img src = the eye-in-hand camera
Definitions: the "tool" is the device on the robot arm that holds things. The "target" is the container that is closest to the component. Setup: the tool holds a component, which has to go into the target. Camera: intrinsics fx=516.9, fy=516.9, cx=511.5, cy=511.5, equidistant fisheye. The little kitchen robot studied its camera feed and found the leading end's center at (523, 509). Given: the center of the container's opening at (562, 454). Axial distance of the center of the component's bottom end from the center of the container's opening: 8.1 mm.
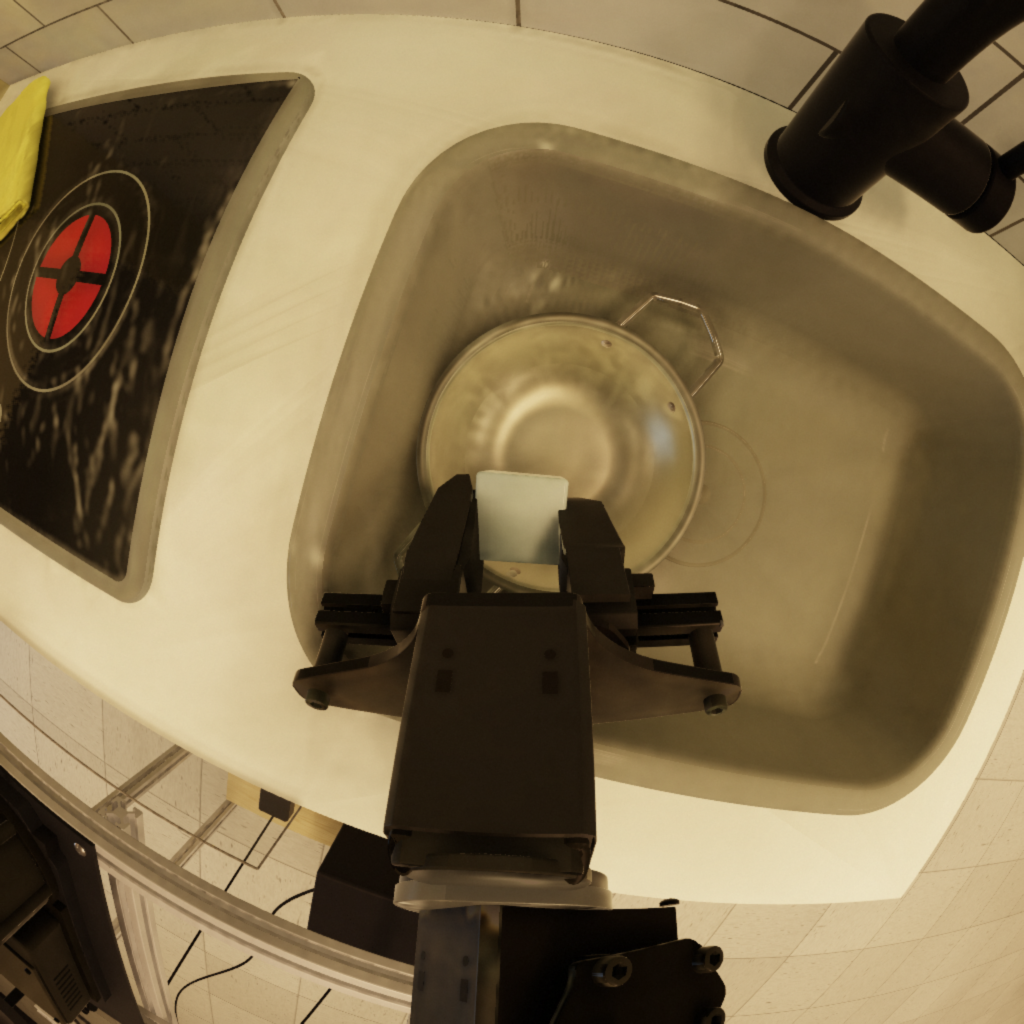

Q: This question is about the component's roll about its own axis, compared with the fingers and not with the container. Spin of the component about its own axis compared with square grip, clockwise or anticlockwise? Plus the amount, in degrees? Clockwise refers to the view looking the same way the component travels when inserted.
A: 5° clockwise

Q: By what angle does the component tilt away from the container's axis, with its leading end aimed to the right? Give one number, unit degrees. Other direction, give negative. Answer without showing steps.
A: +2

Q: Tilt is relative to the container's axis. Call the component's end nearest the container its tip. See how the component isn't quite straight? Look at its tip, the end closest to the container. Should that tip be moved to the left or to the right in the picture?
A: Left

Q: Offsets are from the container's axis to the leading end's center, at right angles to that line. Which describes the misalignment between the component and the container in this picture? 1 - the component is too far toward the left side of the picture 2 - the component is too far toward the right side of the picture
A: 1

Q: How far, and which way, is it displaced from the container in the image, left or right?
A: 12.9 mm left

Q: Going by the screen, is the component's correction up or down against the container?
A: The correction is up on the screen.

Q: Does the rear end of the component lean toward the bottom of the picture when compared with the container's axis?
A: Yes

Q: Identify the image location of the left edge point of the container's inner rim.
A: (425, 455)

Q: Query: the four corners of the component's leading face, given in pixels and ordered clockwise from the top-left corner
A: (486, 469), (564, 475), (559, 548), (482, 543)

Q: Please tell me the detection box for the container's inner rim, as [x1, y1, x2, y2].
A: [425, 321, 695, 591]

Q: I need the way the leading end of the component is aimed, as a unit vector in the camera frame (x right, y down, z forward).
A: [0.06, -0.12, 0.99]

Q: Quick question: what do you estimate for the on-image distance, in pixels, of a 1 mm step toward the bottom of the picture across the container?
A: 3.0

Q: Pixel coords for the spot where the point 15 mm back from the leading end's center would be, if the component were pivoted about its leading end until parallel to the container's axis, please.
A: (522, 512)

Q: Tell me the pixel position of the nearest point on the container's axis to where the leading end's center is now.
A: (563, 453)

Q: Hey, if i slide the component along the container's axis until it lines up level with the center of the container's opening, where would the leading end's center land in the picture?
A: (523, 508)

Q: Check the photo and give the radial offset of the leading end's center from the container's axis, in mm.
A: 21.9
